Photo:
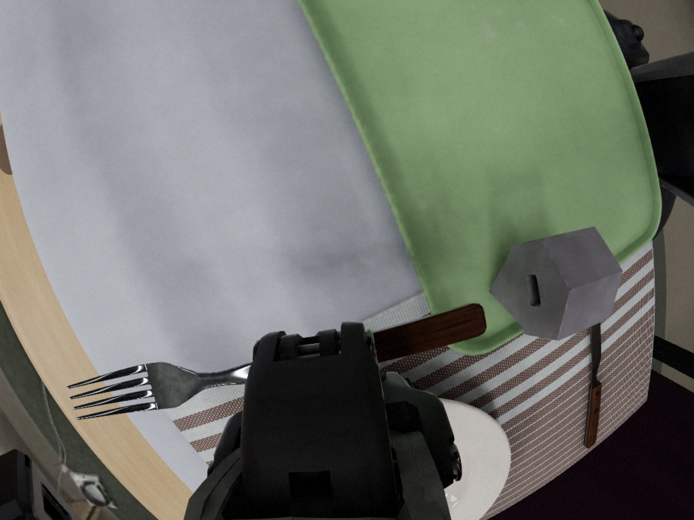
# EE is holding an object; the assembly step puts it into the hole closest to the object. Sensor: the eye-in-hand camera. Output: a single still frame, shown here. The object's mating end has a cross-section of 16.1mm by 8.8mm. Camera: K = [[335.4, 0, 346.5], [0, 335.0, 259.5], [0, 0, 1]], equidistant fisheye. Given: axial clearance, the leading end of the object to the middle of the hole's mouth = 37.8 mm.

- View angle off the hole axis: 54°
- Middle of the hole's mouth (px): (533, 290)
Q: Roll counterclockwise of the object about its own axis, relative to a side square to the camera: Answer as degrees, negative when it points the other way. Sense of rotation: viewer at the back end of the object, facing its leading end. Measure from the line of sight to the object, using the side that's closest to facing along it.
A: -12
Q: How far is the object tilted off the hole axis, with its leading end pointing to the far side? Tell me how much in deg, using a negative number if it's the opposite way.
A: 0
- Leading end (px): (482, 316)
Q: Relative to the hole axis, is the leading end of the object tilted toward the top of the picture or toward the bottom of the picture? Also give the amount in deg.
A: Up, 1°
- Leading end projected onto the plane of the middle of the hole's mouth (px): (541, 298)
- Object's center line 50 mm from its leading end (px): (383, 344)
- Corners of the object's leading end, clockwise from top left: (475, 303), (483, 303), (488, 331), (480, 329)
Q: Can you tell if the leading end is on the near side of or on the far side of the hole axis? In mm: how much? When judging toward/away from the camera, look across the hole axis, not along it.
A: Near side, 5.8 mm
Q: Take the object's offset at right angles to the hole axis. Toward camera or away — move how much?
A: 5.8 mm away from the camera.
